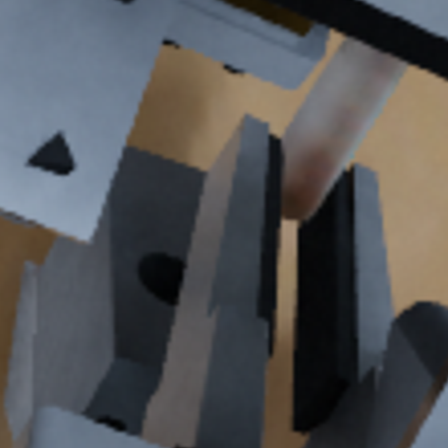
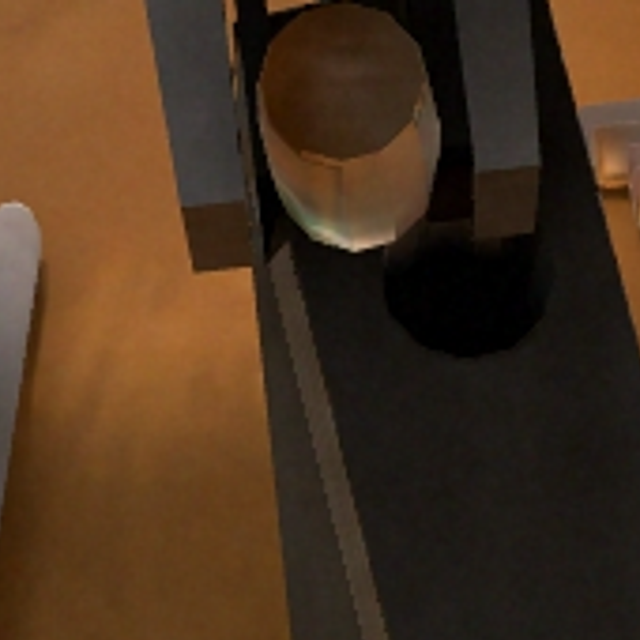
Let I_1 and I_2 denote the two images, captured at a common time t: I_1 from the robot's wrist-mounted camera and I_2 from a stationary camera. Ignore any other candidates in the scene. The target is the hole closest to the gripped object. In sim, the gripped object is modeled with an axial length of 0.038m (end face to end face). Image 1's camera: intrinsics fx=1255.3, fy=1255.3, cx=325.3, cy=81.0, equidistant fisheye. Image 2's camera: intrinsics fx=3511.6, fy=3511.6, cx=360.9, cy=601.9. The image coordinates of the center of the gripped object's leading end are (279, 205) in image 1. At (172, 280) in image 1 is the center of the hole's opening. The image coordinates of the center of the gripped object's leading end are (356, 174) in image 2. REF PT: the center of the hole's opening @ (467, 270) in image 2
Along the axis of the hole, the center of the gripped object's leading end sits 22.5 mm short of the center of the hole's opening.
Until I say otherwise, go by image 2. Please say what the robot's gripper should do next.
Swing the gripped object's rear end 2° to the right and 7° toward the top of the picture, pivoting on its leading end. Shift the gripped object 8.4 mm to the right and 1.3 mm toward the bottom of the picture. Then guide it straight in.
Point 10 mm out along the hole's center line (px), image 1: (197, 235)
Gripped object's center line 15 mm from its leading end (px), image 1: (329, 127)
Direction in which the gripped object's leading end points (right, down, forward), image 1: [-0.51, 0.81, 0.29]
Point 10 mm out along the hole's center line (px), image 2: (474, 238)
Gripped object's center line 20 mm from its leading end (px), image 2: (349, 129)
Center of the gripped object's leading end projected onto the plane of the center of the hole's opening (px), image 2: (350, 251)
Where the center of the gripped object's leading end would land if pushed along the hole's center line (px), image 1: (217, 307)
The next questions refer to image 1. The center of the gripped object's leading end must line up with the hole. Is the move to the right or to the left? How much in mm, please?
Left, 8.5 mm
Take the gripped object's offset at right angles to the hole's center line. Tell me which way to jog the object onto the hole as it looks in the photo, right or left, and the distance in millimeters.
Left, 8.5 millimeters
